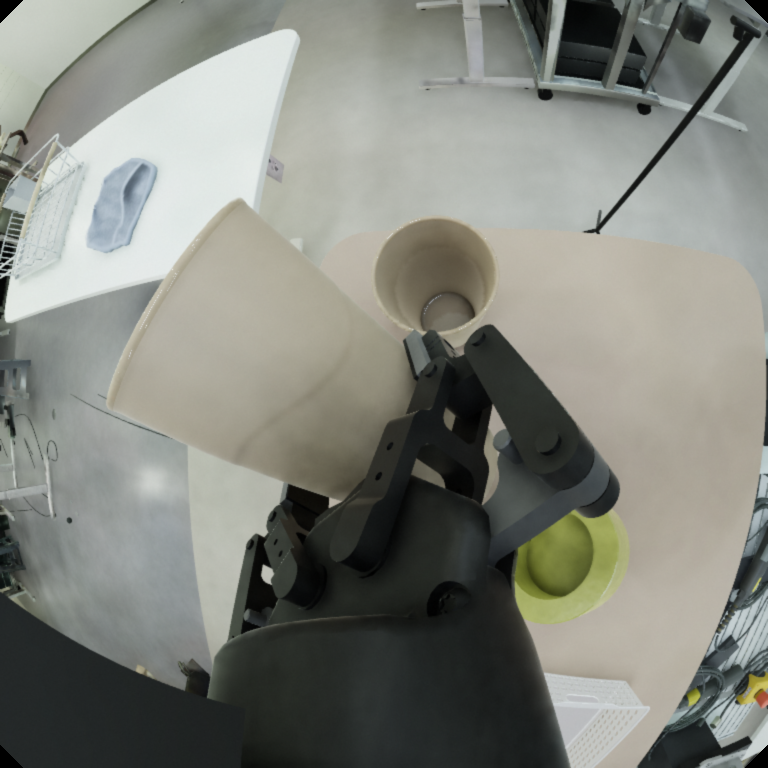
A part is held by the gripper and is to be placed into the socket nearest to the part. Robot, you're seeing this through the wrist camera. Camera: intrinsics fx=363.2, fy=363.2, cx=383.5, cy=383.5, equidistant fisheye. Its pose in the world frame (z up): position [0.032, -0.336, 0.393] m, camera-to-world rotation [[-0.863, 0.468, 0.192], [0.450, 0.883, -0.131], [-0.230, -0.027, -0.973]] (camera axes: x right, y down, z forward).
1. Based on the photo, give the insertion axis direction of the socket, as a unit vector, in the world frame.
[-0.33, 0.60, -0.73]

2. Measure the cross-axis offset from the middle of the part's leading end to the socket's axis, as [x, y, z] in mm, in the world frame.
[13.2, 32.8, 21.4]

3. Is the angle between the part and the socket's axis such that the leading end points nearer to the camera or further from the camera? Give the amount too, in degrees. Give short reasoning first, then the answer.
Leading end at (448, 470)
50 mm back along its center line: (383, 433)
If it were straight, that would be at (381, 443)
The difference has a component of 1.6 px further from the camera
At about 1.36 px/mm, that's 1.6 / 1.36 = 1.2 mm
Its rear end leans asin(1.2 / 50) = 1° that way, so its leading end points nearer to the camera
Answer: Nearer, 1°

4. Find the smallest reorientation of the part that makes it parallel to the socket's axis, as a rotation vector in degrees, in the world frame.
[-5, 1, 3]

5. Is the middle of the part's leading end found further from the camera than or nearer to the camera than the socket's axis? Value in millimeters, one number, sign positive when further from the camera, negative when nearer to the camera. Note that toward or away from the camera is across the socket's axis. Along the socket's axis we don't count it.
+15.7

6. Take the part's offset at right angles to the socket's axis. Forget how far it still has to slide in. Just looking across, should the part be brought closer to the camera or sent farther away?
closer

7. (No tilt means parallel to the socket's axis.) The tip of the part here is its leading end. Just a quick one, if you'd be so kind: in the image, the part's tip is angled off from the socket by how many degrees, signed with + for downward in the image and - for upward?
+6°

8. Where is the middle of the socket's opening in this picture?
(549, 554)

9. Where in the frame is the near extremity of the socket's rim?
(591, 564)

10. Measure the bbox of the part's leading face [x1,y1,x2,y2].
[404, 417, 499, 527]

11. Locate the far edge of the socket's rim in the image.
(511, 544)

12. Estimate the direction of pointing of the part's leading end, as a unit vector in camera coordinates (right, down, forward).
[0.70, 0.49, 0.51]

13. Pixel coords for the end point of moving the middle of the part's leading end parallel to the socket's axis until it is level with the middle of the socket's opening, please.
(545, 506)

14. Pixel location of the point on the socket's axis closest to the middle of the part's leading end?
(449, 544)

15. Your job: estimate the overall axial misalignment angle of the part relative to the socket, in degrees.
6°
